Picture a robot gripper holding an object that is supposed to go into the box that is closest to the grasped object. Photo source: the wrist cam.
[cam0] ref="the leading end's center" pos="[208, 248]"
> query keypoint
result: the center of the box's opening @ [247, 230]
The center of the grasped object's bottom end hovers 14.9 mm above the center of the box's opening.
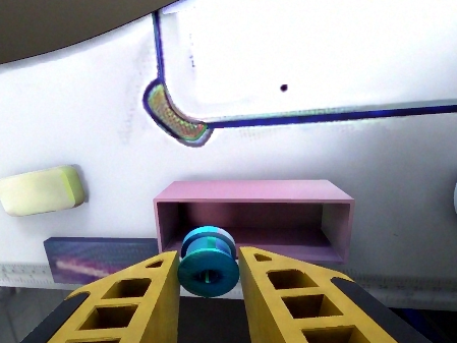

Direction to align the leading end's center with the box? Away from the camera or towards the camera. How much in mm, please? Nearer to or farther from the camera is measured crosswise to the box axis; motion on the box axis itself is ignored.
4.2 mm towards

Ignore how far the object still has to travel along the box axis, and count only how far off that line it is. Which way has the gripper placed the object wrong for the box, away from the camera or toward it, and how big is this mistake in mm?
Away from the camera, 4.2 mm.

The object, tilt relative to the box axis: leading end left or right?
left

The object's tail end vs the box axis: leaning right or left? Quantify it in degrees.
9° right

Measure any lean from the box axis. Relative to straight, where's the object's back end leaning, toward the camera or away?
It's leaning away from the camera.

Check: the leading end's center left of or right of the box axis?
left

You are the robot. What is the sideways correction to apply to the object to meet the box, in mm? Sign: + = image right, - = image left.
+16.4 mm
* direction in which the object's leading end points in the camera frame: [0.01, -0.40, 0.91]
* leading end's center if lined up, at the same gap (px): [247, 246]
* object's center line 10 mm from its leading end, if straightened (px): [204, 262]
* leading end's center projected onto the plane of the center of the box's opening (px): [213, 233]
